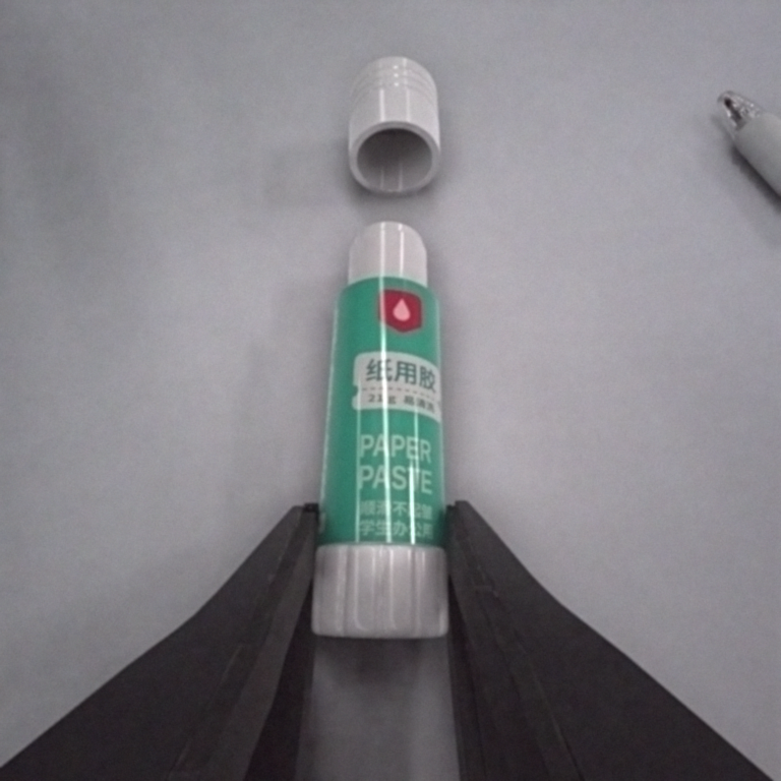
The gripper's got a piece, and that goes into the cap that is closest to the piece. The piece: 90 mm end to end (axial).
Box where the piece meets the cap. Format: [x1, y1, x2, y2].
[200, 110, 650, 560]
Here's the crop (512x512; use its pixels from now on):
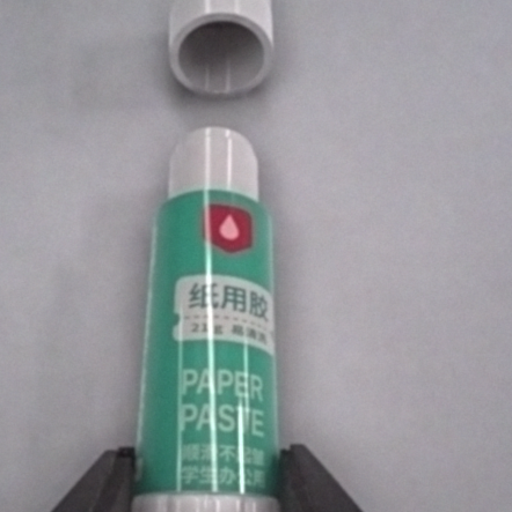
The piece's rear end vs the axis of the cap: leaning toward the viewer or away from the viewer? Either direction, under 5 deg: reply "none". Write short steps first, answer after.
Leading end at (214, 154)
50 mm back along its center line: (209, 361)
If it were straight, that would be at (215, 364)
The difference has a component of 2.1 px toward the viewer
At about 1.65 px/mm, that's 2.1 / 1.65 = 1.3 mm
Its rear end leans asin(1.3 / 50) = 1° that way, so its leading end points away from the viewer
Answer: none
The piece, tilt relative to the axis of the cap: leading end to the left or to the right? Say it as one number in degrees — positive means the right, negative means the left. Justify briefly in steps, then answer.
Leading end at (214, 154)
50 mm back along its center line: (209, 361)
If it were straight, that would be at (215, 364)
The difference has a component of 6.3 px to the left
At about 5.24 px/mm, that's 6.3 / 5.24 = 1.2 mm
Its rear end leans asin(1.2 / 50) = 1° that way, so its leading end points to the right
Answer: 1
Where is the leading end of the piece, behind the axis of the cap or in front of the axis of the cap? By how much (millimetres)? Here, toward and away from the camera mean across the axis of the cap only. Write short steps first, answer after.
Leading end at (214, 154), cap at (221, 58)
Gap along the axis ≈ 26.9 mm
Pushed straight in, it lands at (213, 67)
Its miss has a component of 8.0 px away from the viewer
Scale that way ≈ 3.34 px/mm
Offset = 8.0 / 3.34 = 2.4 mm
Answer: Behind, 2.4 mm
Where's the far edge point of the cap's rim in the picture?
(221, 92)
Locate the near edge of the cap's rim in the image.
(221, 20)
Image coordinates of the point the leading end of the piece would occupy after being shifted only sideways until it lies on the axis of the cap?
(222, 147)
